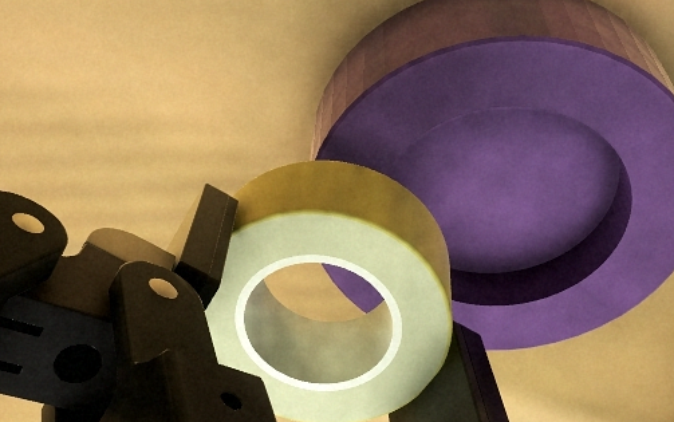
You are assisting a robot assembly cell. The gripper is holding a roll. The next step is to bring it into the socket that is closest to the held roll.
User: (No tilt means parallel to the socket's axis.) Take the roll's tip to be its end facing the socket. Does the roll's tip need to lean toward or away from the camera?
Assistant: It needs to lean toward the camera.
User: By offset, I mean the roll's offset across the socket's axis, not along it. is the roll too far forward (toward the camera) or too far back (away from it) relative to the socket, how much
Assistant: too far forward, 6.3 mm
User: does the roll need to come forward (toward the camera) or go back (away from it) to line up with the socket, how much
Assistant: back, 6.3 mm
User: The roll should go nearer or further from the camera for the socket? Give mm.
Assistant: Further, 6.3 mm.
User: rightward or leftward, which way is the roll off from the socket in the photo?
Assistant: leftward
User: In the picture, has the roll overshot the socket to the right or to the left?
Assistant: It has overshot to the left.
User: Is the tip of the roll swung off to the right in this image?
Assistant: Yes.
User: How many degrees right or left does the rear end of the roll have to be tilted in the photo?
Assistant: 2° right.
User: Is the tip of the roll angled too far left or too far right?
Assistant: Too far right
